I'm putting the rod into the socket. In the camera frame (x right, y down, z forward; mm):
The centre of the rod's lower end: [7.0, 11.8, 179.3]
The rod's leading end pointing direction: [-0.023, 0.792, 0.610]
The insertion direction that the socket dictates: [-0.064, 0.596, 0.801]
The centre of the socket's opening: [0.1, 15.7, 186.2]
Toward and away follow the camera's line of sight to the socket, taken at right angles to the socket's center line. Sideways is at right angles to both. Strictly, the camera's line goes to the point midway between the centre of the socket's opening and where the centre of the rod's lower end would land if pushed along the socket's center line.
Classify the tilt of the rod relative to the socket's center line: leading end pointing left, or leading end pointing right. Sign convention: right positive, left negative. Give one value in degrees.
4
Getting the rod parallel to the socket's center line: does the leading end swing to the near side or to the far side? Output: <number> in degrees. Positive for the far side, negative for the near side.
15
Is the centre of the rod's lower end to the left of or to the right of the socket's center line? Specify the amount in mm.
right, 7 mm
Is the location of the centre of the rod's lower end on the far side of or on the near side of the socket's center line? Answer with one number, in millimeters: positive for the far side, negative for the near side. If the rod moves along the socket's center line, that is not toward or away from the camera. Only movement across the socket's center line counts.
0
